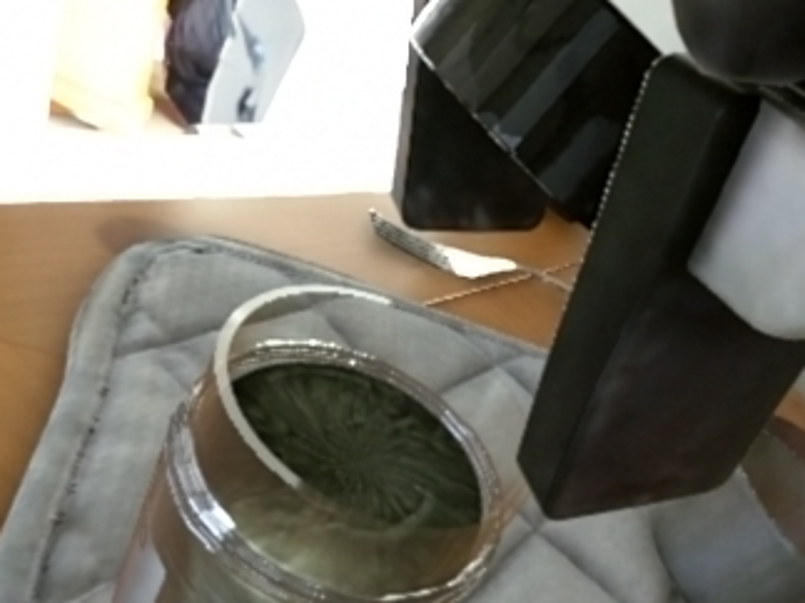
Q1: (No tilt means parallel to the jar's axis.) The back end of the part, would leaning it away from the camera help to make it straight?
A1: No
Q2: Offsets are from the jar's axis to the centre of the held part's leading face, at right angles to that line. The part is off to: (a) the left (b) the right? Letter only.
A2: b
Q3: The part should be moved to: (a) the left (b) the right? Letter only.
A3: a
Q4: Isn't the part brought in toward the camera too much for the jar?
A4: No
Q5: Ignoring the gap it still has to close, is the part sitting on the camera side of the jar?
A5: No
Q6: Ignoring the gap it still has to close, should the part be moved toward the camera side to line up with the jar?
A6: Yes
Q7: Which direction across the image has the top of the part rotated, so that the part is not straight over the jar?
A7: Right
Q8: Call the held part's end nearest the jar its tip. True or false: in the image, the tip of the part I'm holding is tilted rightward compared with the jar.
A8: False
